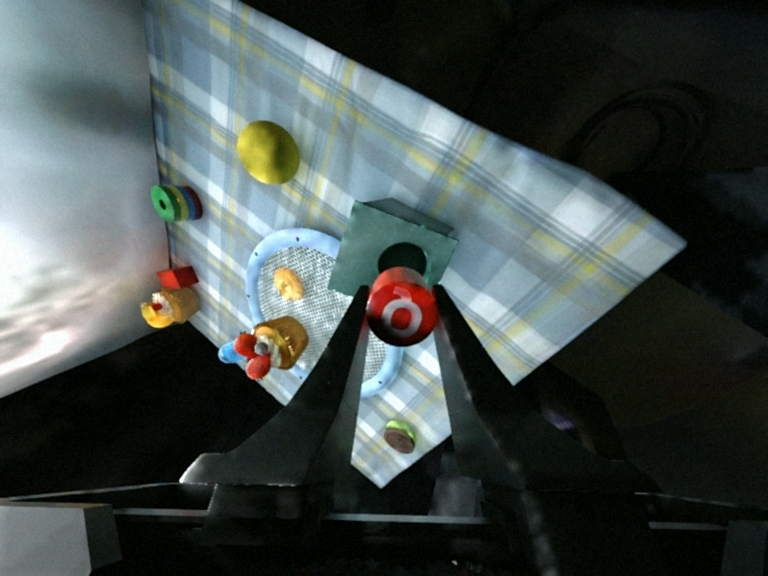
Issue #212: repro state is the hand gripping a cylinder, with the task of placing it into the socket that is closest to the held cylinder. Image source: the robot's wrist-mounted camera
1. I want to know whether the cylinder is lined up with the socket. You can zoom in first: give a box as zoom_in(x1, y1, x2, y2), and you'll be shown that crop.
zoom_in(350, 230, 480, 360)
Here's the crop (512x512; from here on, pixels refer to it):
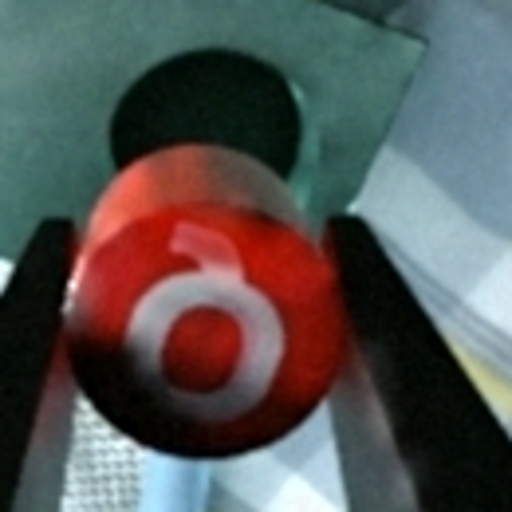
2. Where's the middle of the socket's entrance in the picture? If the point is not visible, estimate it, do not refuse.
(211, 157)
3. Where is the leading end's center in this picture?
(197, 252)
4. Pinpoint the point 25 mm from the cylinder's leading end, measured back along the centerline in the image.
(203, 325)
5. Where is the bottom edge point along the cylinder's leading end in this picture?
(195, 353)
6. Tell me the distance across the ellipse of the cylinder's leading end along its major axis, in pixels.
221 px
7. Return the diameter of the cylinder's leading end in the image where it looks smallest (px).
208 px
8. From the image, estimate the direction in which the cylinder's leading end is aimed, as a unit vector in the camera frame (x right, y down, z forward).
[0.04, -0.29, 0.96]
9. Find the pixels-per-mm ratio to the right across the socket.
6.6
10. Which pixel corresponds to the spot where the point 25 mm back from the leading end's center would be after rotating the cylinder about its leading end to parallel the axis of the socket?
(207, 324)
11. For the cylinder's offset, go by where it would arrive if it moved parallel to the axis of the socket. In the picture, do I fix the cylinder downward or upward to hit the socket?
Fix it upward in the picture.
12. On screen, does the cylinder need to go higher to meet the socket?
Yes
